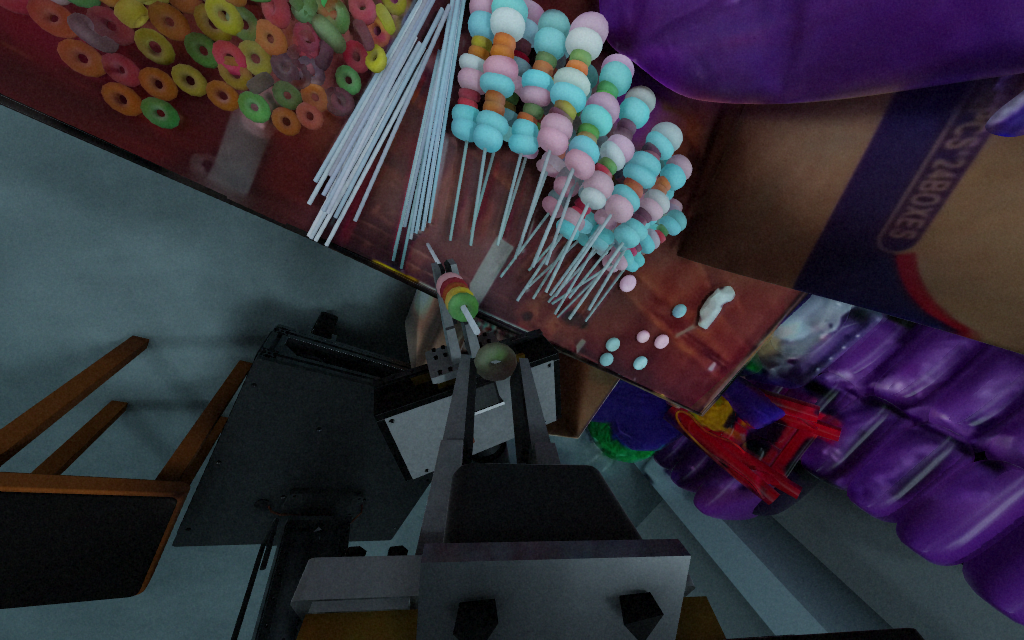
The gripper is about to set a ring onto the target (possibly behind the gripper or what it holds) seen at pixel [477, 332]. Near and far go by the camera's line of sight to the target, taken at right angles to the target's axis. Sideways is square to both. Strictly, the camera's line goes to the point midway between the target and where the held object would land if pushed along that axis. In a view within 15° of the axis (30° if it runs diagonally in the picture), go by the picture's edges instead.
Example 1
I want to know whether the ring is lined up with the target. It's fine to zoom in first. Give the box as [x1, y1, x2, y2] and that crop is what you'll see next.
[470, 300, 570, 400]
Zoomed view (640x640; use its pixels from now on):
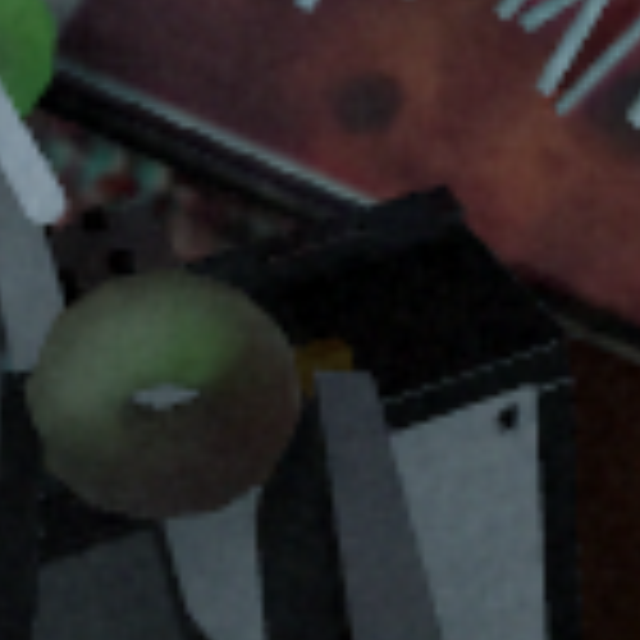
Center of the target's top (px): (46, 209)
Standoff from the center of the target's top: 22.3 mm
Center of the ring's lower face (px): (163, 360)
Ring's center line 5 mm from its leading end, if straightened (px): (186, 401)
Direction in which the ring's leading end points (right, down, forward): [-0.06, -0.53, 0.85]
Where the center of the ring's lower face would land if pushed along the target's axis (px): (74, 203)
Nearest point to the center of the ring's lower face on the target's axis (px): (132, 367)
